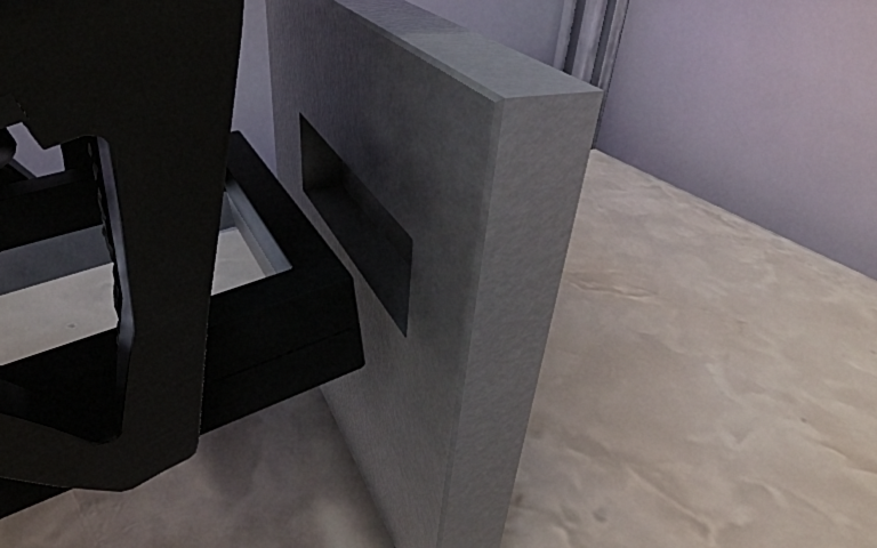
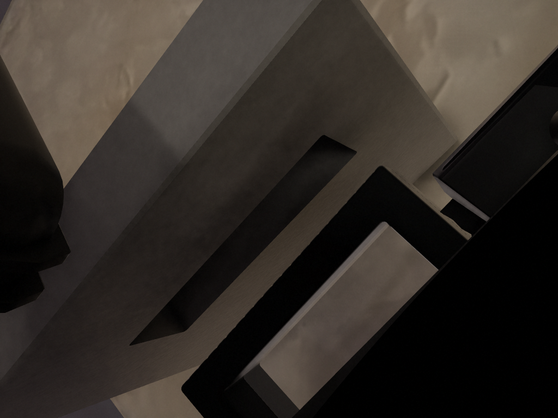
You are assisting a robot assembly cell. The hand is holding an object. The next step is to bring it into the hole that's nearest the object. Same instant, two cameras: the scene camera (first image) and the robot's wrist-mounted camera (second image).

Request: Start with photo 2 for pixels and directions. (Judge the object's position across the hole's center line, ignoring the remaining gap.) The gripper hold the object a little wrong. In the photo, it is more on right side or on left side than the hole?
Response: Right side
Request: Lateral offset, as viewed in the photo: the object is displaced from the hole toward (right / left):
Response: Right
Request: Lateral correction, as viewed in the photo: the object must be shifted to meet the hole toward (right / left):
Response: Left
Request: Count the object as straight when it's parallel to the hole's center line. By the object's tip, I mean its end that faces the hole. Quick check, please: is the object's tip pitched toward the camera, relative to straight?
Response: Yes
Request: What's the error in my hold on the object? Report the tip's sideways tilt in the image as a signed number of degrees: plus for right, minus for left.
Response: -6°
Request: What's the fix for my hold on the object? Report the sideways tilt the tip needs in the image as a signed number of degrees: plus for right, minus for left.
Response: 6°
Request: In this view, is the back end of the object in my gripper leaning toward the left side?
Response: No
